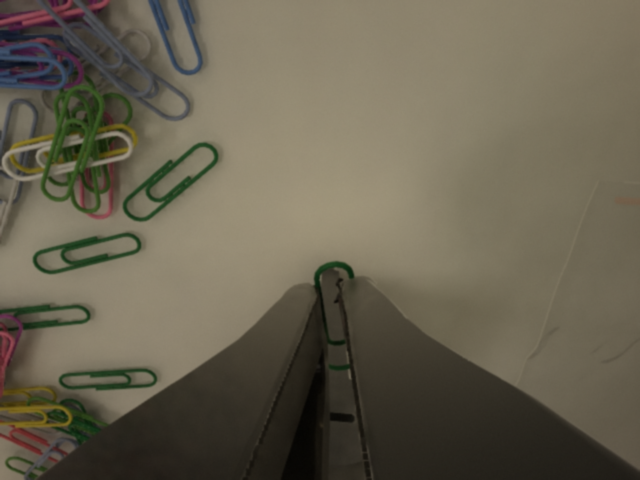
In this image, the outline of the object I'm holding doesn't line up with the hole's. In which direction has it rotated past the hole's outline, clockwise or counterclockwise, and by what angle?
Counterclockwise, 8°.

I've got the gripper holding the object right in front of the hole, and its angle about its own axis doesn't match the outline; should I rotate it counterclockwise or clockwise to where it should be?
Rotate it 8° clockwise.

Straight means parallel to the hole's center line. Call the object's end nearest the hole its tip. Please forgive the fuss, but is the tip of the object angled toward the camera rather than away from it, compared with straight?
No

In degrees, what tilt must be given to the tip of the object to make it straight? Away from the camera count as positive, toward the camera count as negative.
-11°

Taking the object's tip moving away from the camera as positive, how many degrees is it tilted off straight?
11°

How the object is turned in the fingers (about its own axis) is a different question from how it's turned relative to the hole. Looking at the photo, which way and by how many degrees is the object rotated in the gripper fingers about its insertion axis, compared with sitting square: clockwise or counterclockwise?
counterclockwise, 6°

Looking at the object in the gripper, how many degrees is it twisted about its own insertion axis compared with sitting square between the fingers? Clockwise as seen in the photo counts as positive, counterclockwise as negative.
-6°

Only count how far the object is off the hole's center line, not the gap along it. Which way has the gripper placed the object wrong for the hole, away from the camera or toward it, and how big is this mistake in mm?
Away from the camera, 1.8 mm.

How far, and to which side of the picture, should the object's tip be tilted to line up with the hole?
12° to the left

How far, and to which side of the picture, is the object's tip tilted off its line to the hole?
12° to the right

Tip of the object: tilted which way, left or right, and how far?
12° to the right
